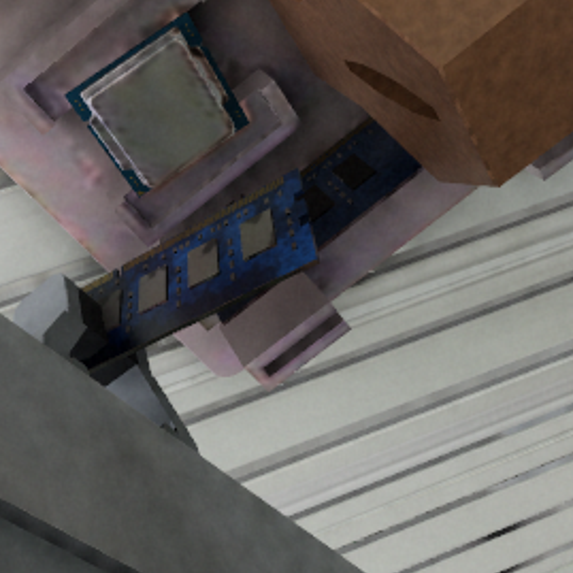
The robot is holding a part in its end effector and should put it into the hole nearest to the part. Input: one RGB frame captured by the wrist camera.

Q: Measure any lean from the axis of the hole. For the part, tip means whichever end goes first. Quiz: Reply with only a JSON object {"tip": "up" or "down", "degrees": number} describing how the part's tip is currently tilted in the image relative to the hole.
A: {"tip": "down", "degrees": 10}

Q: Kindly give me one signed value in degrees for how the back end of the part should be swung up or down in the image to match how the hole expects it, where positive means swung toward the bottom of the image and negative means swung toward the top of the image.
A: +10°

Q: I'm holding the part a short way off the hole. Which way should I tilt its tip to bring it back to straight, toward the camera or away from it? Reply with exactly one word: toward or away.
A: away

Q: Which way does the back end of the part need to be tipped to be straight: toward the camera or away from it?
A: The back end needs to be tipped toward the camera.

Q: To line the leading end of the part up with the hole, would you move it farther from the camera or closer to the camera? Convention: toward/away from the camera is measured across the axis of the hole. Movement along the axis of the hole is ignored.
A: Farther

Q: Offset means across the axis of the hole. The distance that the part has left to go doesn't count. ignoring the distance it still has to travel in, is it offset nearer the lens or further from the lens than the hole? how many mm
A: nearer the lens, 3.9 mm

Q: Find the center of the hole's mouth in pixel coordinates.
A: [387, 87]

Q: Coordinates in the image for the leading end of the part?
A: [307, 212]

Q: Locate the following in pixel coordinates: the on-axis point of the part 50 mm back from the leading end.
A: [131, 304]

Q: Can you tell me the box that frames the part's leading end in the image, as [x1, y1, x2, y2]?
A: [297, 168, 319, 262]

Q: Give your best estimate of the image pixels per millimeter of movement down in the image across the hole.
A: 4.5

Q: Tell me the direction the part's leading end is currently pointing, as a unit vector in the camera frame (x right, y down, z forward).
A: [0.78, -0.45, -0.43]

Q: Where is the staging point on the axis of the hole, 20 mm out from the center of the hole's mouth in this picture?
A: [315, 145]

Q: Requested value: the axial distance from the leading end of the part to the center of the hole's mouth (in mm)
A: 31.0 mm

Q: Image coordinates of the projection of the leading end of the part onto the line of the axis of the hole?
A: [276, 176]
